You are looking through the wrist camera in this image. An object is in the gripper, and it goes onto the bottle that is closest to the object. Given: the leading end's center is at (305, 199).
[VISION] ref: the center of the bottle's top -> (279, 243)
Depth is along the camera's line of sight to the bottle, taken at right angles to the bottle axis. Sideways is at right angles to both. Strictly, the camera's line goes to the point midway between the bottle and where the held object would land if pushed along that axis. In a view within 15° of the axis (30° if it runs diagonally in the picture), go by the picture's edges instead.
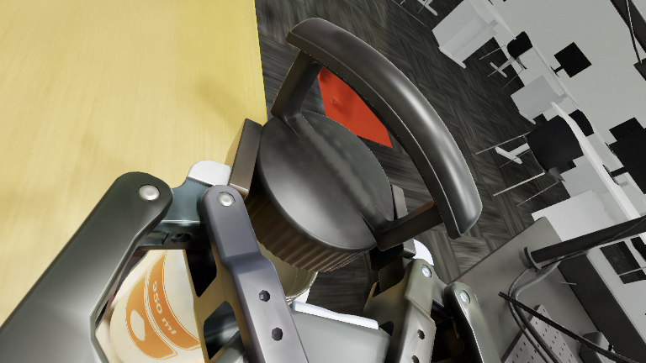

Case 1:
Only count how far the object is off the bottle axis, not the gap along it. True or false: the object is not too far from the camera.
True
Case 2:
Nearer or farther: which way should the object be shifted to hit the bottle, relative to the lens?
Farther
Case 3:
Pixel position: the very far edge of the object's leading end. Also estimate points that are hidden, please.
(344, 174)
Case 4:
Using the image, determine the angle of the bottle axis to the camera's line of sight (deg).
38°
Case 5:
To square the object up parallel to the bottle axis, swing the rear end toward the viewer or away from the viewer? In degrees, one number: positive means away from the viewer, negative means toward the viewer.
+2
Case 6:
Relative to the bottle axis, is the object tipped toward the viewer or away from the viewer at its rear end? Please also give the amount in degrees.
Toward, 2°
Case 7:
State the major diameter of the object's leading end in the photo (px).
150 px
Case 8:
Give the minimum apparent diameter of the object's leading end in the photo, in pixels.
109 px
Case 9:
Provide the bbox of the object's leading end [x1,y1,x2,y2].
[233, 139, 364, 272]
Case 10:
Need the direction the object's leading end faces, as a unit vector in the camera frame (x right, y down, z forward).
[-0.54, 0.51, 0.67]
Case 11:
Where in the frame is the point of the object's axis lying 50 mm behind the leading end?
(376, 132)
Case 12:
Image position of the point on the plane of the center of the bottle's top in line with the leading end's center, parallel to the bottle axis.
(261, 232)
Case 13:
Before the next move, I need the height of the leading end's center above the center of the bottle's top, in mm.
41.7 mm
